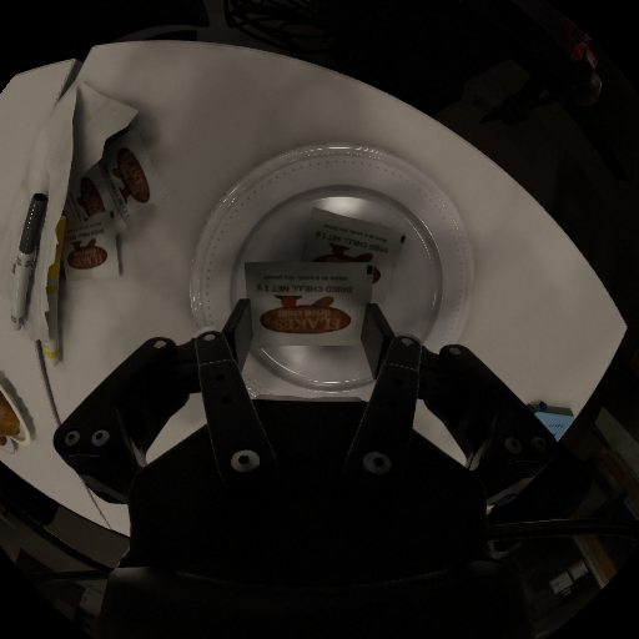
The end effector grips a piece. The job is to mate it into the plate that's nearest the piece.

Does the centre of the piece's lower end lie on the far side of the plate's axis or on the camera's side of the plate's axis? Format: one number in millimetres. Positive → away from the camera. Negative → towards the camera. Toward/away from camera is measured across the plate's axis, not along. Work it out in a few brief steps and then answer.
Leading end at (308, 306), plate at (345, 303)
Gap along the axis ≈ 22.1 mm
Pushed straight in, it lands at (306, 293)
Its miss has a component of 23.8 px towards the camera
Scale that way ≈ 1.58 px/mm
Offset = 23.8 / 1.58 = 15.1 mm
Final answer: -15.1

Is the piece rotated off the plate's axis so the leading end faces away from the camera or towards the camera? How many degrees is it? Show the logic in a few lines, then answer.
If it were straight, the piece would be seen about 21° from end-on
It's seen about 24° from end-on
Its back end leans 24 - 21 = 3° away from the camera, so its leading end points towards the camera
Final answer: towards, 3°

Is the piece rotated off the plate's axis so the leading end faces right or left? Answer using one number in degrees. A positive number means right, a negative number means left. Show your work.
Leading end at (308, 306)
10 mm back along its center line: (308, 314)
If it were straight, that would be at (309, 313)
The difference has a component of 1.6 px left
At about 2.09 px/mm, that's 1.6 / 2.09 = 0.8 mm
Its back end leans asin(0.8 / 10) = 5° that way, so its leading end points right
Final answer: 5
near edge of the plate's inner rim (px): (292, 161)
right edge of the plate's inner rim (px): (466, 259)
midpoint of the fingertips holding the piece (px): (307, 313)
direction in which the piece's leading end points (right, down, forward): [-0.04, -0.46, 0.89]
